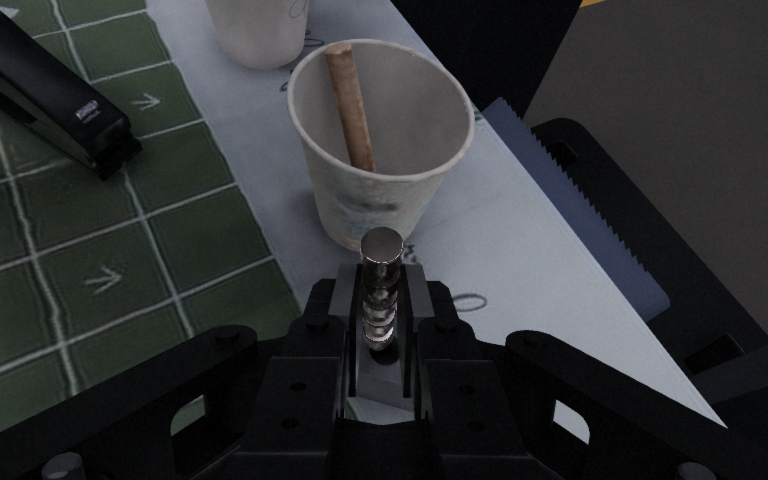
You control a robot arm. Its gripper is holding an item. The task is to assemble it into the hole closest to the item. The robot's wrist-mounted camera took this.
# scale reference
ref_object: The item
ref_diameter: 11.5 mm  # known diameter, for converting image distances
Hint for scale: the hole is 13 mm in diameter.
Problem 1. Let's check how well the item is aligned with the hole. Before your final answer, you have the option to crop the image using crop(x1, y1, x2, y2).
crop(330, 290, 430, 390)
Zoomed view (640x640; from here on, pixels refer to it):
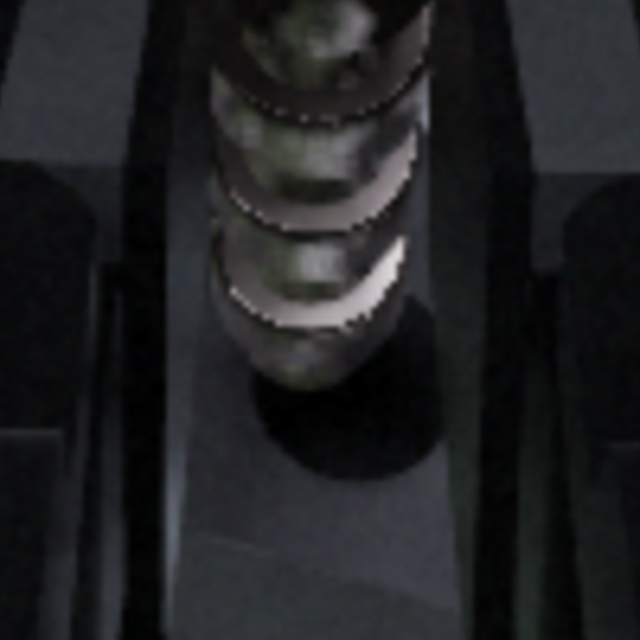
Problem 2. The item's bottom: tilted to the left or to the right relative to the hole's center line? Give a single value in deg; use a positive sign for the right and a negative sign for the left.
5.3
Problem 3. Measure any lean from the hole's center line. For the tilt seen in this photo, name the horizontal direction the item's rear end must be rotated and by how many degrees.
Right, 5.3°
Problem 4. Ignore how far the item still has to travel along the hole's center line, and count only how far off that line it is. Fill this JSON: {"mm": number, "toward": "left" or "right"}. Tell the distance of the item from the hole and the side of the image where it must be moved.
{"mm": 4, "toward": "right"}
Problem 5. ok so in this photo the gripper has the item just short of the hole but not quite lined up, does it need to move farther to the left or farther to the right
farther to the right
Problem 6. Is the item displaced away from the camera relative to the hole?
Yes
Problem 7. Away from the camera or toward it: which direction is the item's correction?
Toward the camera.
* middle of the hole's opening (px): [355, 377]
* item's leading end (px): [307, 329]
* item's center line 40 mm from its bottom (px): [318, 77]
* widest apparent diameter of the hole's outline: 211 px
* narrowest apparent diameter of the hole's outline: 201 px
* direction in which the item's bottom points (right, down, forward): [-0.02, 0.49, 0.87]
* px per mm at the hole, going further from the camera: 15.6
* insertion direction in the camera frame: [-0.12, 0.48, 0.87]
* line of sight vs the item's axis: 18.4°
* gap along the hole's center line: 2 mm
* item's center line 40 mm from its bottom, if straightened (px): [395, 81]
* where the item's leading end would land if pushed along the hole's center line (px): [303, 342]
